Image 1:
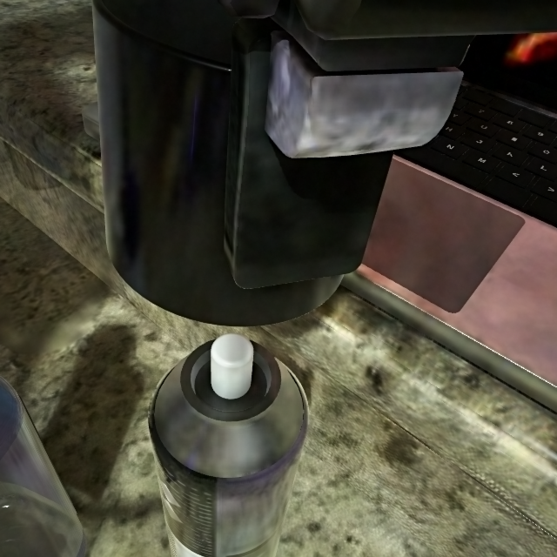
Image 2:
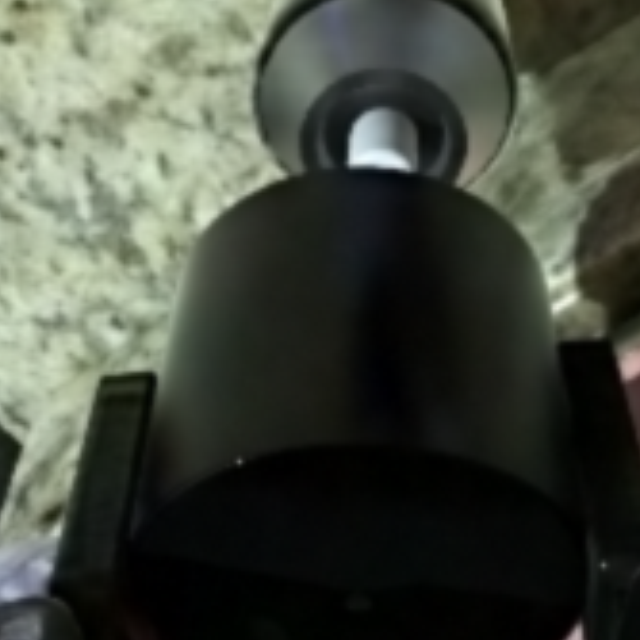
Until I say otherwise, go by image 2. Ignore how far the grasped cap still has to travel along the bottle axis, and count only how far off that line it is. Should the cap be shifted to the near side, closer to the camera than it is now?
No

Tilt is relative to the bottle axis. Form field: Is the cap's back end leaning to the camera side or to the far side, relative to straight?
The back end leans 5° to the far side.

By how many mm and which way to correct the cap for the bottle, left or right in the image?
2 mm right
